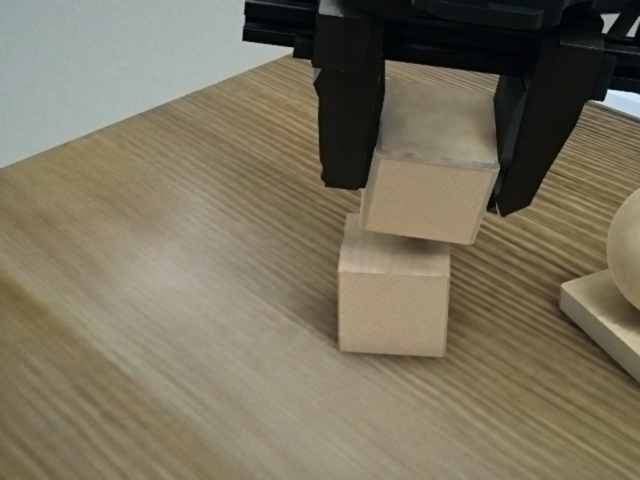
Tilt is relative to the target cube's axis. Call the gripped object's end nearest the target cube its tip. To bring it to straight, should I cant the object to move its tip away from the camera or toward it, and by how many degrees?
Tip toward the camera, 14°

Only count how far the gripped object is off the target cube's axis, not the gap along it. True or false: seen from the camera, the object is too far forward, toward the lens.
False

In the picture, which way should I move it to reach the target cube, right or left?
left

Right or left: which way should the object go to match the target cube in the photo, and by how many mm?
Left, 5 mm

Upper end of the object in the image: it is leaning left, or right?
right

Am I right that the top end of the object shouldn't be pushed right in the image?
Yes

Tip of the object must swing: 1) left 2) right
2
